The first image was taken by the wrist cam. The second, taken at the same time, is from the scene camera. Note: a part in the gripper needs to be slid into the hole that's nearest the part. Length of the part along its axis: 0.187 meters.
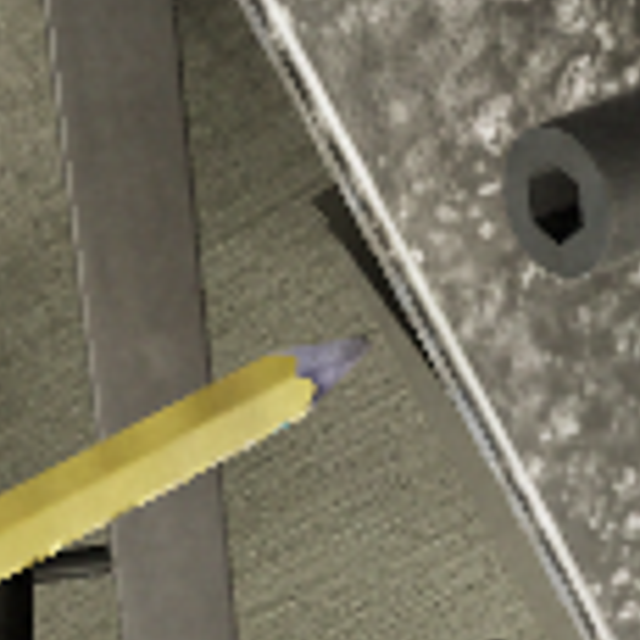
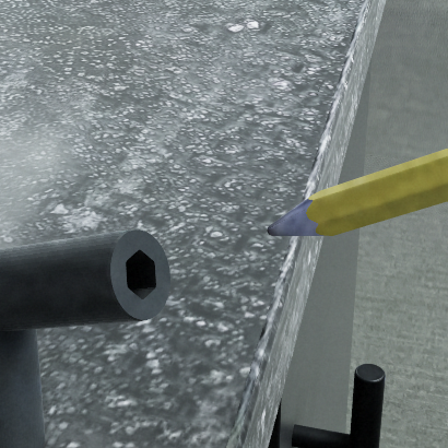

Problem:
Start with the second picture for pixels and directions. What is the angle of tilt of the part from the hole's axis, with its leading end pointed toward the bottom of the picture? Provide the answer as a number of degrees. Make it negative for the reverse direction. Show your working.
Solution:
Leading end at (269, 231)
30 mm back along its center line: (428, 181)
If it were straight, that would be at (434, 209)
The difference has a component of 29.3 px toward the top of the picture
At about 6.67 px/mm, that's 29.3 / 6.67 = 4.4 mm
Its rear end leans asin(4.4 / 30) = 8° that way, so its leading end points toward the bottom of the picture
So: 8

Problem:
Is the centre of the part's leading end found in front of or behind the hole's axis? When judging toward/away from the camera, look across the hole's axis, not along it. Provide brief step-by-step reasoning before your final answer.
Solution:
The second picture: leading end at (269, 231), hole at (141, 274)
The first picture: leading end at (366, 342), hole at (554, 202)
Let g be the gap along the axis, d the offset away from the second picture's camera, and s the offset downward in the second picture
s ≈ -4.7 mm
In the second picture it looks 22.1 mm out along the axis: 0.75 g + 0.66 d + 0.01 s = 22.1
In the first picture it looks 6.4 mm across the axis (down is positive): 0.75 d - 0.66 s = 6.4
Solving: g = 25.7 mm, d = 4.4 mm
So: Behind

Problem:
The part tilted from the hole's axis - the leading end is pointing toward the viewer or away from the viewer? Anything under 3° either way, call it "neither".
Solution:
neither
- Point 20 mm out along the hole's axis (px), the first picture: (389, 265)
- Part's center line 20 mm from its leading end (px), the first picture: (212, 424)
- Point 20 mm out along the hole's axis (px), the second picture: (230, 264)
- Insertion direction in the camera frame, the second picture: [-0.69, 0.17, 0.71]
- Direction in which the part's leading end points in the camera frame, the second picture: [-0.67, 0.31, 0.68]
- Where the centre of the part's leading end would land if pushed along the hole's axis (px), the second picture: (153, 246)
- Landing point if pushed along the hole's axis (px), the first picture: (577, 260)

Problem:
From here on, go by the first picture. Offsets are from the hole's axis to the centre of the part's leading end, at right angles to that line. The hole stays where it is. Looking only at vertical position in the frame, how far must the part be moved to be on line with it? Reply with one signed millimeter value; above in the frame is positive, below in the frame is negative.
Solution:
+6.5 mm

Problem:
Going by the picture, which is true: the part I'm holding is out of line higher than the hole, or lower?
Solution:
lower
